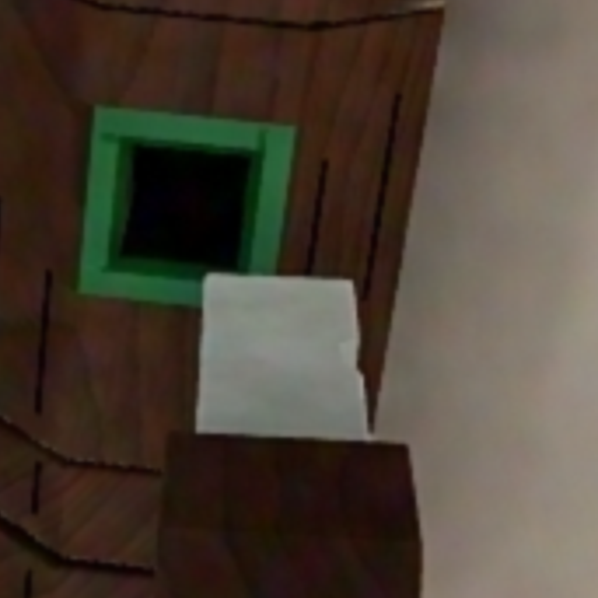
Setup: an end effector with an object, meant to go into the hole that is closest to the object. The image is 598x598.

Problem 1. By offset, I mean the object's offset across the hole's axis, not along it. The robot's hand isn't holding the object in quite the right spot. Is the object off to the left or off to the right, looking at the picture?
It's off to the right.
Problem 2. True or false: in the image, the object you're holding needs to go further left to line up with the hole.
True
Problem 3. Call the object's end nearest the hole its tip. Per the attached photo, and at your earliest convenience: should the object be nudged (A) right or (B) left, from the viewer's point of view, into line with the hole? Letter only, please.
B
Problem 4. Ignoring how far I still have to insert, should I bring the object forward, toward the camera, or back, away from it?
I should bring it back.
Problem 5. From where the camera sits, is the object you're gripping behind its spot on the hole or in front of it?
In front
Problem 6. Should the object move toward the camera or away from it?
away
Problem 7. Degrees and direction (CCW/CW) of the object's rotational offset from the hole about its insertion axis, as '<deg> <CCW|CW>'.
4 CCW
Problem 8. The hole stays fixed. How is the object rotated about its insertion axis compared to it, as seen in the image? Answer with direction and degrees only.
counterclockwise 4 degrees
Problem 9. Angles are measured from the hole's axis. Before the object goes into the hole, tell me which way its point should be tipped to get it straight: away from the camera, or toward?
Away
